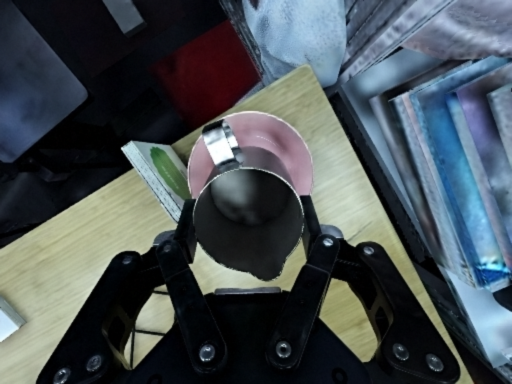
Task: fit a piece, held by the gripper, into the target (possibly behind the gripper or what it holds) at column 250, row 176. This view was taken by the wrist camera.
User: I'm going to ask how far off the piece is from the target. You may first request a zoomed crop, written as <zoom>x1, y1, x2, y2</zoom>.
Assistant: <zoom>100, 70, 380, 350</zoom>
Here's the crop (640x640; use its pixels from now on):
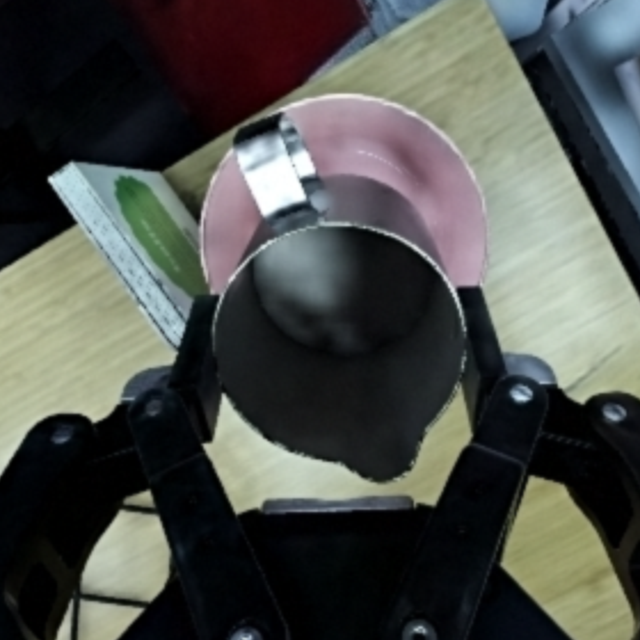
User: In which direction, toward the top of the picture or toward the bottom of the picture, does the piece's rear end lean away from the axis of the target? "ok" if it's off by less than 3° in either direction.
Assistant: down
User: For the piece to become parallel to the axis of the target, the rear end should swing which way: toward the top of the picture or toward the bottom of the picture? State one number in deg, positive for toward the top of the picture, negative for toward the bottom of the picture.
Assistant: +7.8
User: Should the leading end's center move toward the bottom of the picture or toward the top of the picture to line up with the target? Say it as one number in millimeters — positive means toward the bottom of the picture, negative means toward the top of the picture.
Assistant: -9.5
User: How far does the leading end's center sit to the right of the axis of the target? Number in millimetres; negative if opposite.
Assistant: -0.2
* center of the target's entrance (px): [344, 243]
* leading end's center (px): [343, 269]
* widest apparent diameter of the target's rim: 283 px
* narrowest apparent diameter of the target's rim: 278 px
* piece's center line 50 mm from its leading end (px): [341, 308]
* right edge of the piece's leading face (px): [437, 268]
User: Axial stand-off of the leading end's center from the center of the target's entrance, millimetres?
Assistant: Hard to tell when looking along the axis: roughly 3 to 29 mm. A look from the side would help.
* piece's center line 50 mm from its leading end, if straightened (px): [339, 288]
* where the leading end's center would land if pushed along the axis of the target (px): [344, 265]
